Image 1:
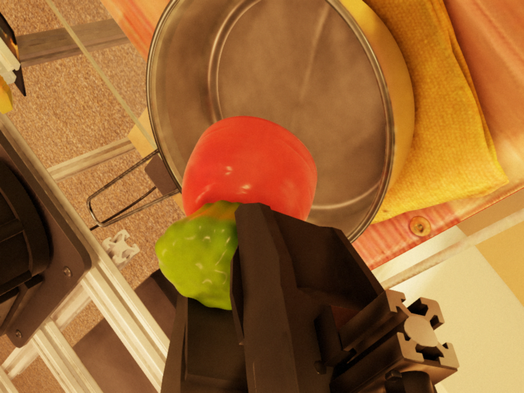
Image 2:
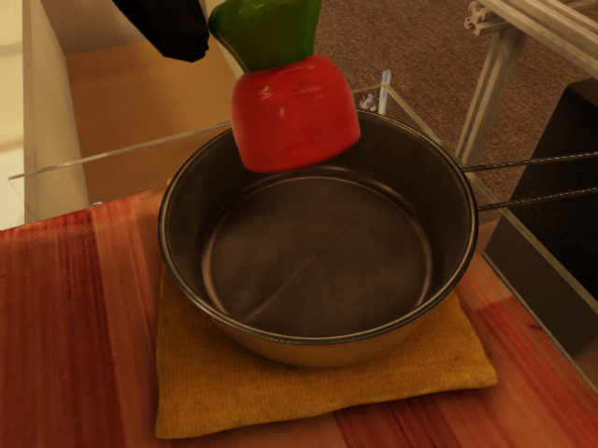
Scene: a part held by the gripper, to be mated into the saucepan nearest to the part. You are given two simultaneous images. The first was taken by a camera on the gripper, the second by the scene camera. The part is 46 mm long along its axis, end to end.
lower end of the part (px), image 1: [256, 166]
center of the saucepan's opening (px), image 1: [254, 127]
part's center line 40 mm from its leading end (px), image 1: [220, 268]
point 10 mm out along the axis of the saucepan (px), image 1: [234, 137]
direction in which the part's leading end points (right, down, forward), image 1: [0.21, -0.66, 0.72]
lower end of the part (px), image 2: [300, 149]
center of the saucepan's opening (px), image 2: [316, 198]
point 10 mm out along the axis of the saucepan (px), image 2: [316, 174]
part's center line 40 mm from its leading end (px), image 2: [262, 8]
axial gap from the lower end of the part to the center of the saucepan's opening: 11 mm
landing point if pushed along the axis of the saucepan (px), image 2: [300, 175]
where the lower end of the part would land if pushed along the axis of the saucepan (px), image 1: [277, 154]
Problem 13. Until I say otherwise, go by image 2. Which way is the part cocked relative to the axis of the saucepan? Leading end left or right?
right
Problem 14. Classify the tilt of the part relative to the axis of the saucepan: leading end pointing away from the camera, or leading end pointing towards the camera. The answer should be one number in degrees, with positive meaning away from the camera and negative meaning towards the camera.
-23
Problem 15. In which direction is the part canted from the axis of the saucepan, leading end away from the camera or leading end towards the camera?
towards
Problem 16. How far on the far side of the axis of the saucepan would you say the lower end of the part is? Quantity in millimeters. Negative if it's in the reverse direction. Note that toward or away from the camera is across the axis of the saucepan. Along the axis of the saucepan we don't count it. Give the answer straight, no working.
+10
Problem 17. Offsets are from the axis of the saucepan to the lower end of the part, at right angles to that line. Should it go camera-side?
Yes.
